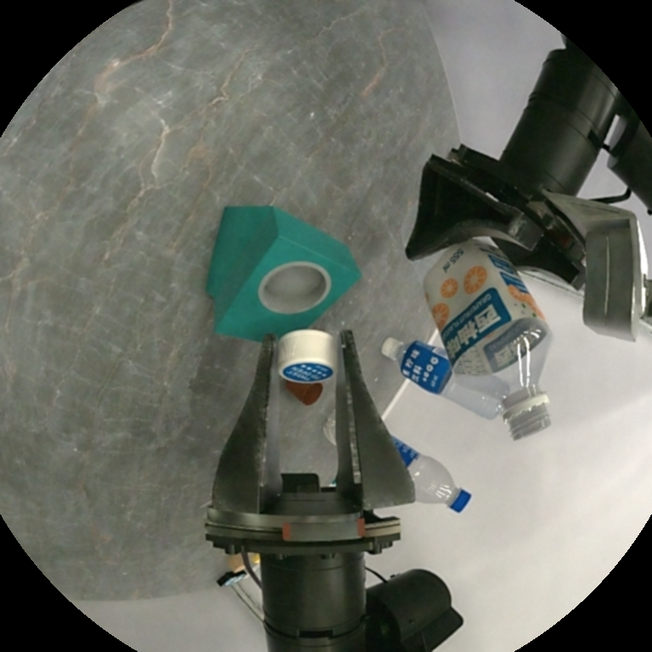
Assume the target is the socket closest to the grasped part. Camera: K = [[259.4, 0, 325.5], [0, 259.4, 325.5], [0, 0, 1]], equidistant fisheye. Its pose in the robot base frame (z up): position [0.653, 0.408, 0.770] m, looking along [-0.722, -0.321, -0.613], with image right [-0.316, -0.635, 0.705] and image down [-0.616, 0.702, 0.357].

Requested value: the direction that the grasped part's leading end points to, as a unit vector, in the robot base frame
[0.14, -0.74, -0.65]

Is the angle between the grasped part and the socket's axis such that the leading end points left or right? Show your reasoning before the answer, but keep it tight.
Leading end at (307, 345)
10 mm back along its center line: (307, 362)
If it were straight, that would be at (312, 361)
The difference has a component of 4.4 px left
At about 2.0 px/mm, that's 4.4 / 2.0 = 2.2 mm
Its back end leans asin(2.2 / 10) = 13° that way, so its leading end points right
Answer: right

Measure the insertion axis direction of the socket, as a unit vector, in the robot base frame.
[0.17, -0.58, -0.80]

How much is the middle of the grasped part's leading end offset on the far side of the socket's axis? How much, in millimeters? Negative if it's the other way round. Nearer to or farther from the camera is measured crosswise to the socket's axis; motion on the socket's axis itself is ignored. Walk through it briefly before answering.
Leading end at (307, 345), socket at (295, 290)
Gap along the axis ≈ 24.6 mm
Pushed straight in, it lands at (298, 309)
Its miss has a component of 19.3 px to the far side
Scale that way ≈ 1.2 px/mm
Offset = 19.3 / 1.2 = 16.1 mm
Answer: 16.1

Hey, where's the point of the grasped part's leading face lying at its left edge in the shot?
(278, 346)

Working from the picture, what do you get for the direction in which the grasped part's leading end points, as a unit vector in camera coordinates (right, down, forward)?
[-0.03, -0.84, 0.54]

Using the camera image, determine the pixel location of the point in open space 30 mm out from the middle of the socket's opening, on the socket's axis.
(306, 337)

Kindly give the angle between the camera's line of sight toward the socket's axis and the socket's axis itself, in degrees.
47 degrees

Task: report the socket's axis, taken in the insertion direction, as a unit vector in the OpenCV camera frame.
[-0.25, -0.80, 0.55]
